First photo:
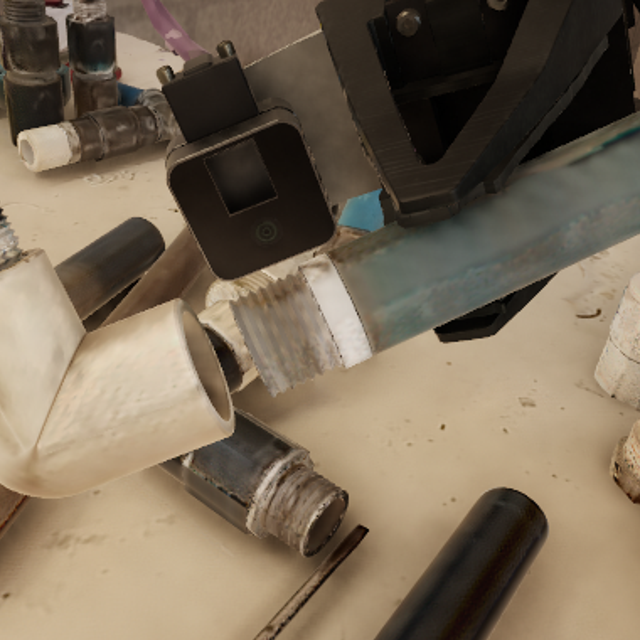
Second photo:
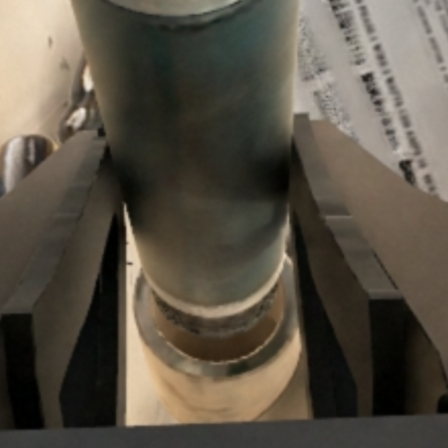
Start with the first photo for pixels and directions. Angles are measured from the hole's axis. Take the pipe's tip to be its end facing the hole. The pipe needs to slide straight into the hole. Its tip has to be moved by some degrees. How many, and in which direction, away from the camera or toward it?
4.4 degrees, away from the camera.
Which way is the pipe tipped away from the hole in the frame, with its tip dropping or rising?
dropping
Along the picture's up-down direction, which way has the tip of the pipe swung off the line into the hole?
Downward
